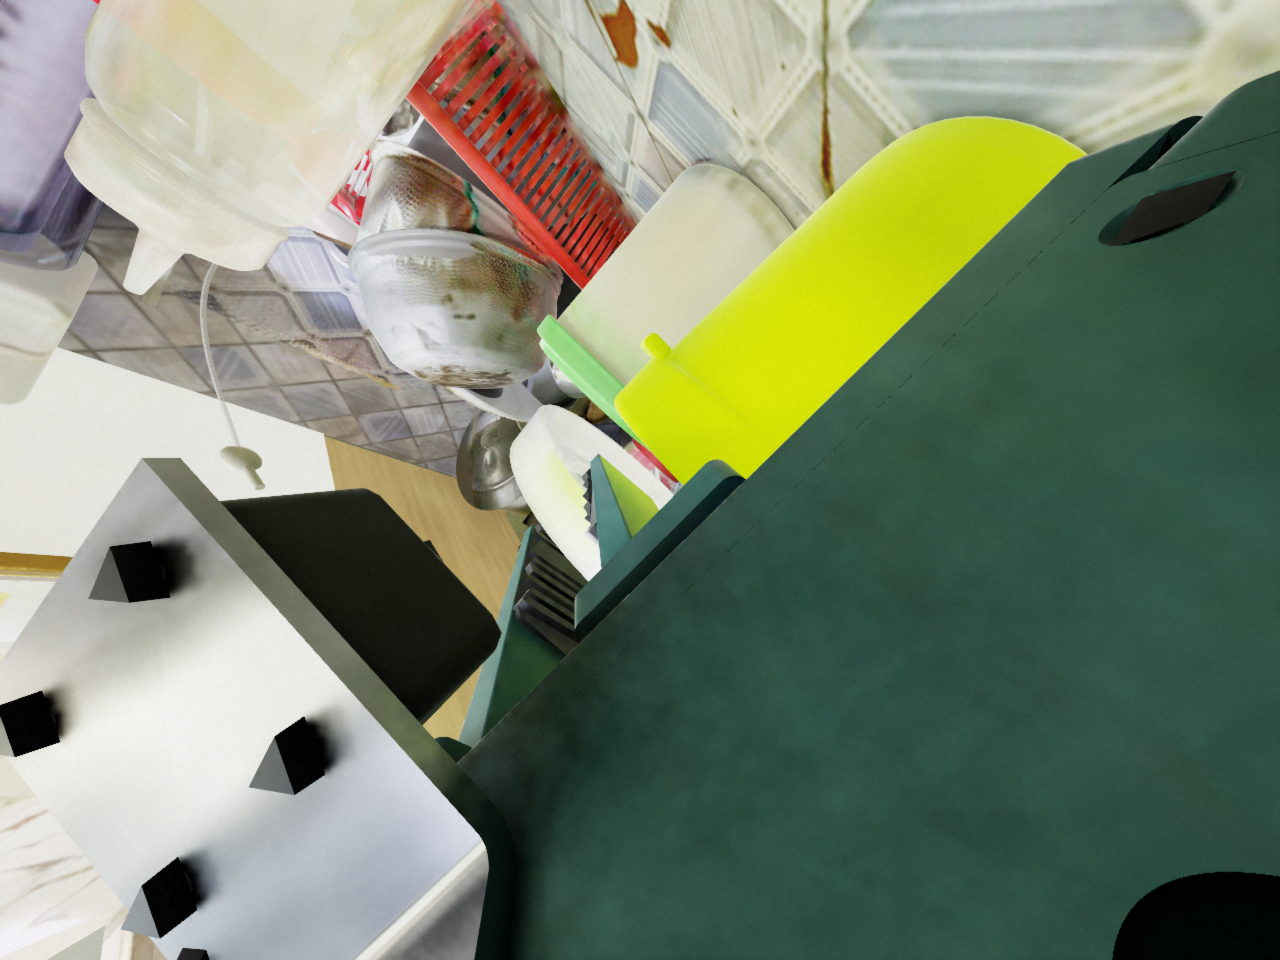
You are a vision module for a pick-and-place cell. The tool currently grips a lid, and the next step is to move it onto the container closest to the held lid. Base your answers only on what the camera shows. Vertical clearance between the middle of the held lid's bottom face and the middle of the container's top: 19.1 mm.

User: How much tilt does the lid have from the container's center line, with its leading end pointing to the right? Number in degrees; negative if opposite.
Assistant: 0.5
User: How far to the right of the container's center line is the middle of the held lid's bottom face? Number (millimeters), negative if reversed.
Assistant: -16
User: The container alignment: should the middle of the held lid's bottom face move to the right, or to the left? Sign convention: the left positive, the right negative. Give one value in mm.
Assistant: -16
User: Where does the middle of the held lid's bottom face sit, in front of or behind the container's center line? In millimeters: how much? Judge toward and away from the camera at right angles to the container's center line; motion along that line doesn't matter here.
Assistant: Can't tell exactly from this view: probably between 26 mm in front and 2 mm in front. A closer look or another angle would help.
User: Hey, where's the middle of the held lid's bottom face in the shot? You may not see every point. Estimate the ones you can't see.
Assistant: (658, 505)
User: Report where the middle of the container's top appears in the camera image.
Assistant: (716, 499)
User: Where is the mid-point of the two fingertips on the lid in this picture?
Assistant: (589, 517)
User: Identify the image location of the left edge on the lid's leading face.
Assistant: (559, 405)
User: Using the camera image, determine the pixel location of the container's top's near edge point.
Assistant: (713, 516)
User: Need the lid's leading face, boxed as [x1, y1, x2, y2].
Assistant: [540, 403, 767, 630]
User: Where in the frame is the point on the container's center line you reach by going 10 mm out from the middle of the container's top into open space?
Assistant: (699, 515)
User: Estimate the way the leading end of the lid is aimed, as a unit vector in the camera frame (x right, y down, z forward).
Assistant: [0.69, -0.71, -0.17]
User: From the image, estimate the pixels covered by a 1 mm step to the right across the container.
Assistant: 2.3
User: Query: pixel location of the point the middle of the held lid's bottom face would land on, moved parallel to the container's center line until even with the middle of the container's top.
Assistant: (689, 474)
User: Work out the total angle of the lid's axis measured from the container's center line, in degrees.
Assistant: 0.5 degrees
